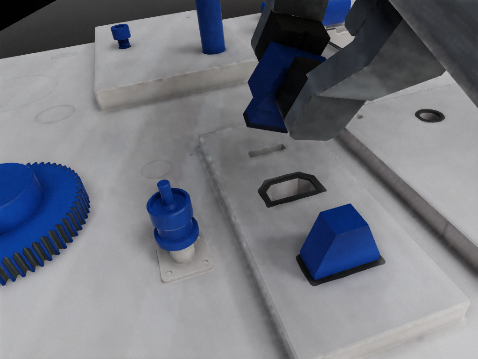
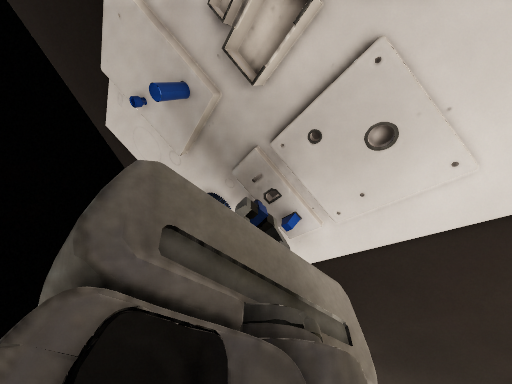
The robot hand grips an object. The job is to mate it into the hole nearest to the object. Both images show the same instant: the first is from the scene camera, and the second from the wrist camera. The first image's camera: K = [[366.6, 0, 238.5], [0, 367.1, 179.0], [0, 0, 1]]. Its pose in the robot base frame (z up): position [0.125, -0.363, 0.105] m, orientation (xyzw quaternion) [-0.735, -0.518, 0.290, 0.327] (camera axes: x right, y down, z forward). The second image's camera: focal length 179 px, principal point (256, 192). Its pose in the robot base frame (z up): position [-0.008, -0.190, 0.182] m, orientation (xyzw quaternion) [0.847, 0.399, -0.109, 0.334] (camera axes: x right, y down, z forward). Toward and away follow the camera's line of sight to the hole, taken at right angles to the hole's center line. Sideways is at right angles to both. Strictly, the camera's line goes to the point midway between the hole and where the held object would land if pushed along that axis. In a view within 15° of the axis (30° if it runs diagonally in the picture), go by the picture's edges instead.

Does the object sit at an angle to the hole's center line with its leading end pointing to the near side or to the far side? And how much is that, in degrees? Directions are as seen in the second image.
22° to the far side
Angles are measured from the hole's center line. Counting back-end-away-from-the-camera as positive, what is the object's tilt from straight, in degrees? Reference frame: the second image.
-22 degrees
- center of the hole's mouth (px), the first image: (289, 187)
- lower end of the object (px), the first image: (264, 121)
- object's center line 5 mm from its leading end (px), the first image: (271, 111)
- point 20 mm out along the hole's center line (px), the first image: (289, 142)
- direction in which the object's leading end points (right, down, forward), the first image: [-0.43, 0.58, 0.69]
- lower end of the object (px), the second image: (254, 205)
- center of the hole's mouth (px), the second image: (271, 195)
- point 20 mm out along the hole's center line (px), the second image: (264, 204)
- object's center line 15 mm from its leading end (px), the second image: (255, 212)
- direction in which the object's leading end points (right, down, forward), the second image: [-0.09, -0.45, 0.89]
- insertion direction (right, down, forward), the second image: [0.45, -0.48, 0.75]
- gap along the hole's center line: 26 mm
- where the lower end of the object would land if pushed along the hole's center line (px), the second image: (264, 193)
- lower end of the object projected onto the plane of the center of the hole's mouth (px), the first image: (267, 180)
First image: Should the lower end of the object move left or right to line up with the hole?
right
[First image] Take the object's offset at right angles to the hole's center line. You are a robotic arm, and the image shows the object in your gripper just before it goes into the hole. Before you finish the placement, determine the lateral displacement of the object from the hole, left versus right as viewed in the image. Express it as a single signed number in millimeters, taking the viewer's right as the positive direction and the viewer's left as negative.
-8 mm
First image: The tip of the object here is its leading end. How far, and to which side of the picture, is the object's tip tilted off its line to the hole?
31° to the left
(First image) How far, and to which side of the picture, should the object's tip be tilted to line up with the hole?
31° to the right
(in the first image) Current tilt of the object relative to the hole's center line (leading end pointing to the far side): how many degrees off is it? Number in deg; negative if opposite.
10
